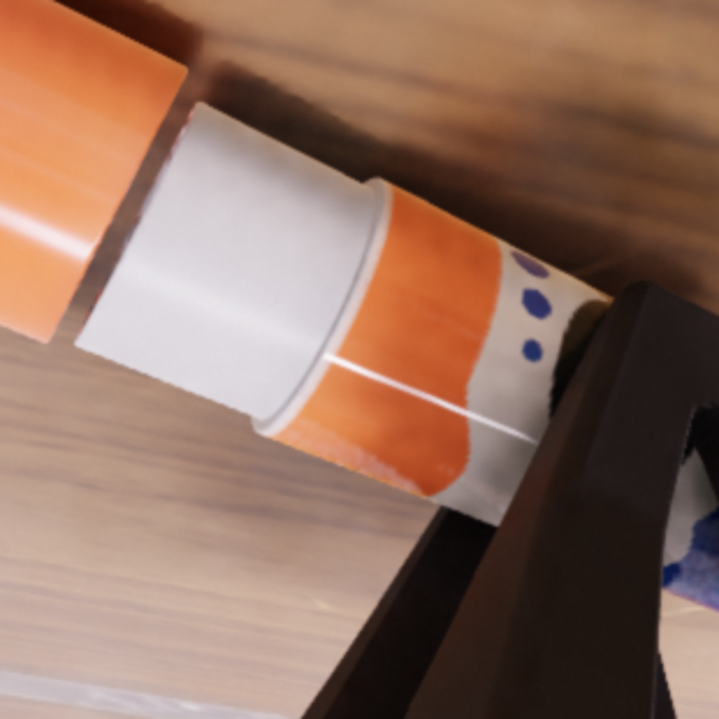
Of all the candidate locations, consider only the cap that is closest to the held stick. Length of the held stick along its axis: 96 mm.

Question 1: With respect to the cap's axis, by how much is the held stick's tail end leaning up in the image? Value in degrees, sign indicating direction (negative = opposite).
0
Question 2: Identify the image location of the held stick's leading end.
(136, 220)
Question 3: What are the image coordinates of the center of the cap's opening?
(119, 203)
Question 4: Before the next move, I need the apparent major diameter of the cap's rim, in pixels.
286 px
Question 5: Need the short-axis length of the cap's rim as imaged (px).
4 px
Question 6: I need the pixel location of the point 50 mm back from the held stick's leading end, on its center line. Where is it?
(588, 424)
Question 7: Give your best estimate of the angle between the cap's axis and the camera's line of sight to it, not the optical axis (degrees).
90 deg
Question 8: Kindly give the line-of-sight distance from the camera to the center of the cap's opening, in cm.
10.0 cm
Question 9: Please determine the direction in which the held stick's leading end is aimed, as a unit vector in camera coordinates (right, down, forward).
[-0.82, -0.42, -0.38]
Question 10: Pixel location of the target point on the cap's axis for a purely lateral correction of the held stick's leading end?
(140, 213)
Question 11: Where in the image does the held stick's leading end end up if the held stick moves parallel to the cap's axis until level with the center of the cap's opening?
(115, 211)
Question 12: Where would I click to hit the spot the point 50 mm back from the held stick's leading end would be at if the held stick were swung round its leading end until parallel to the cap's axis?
(589, 424)
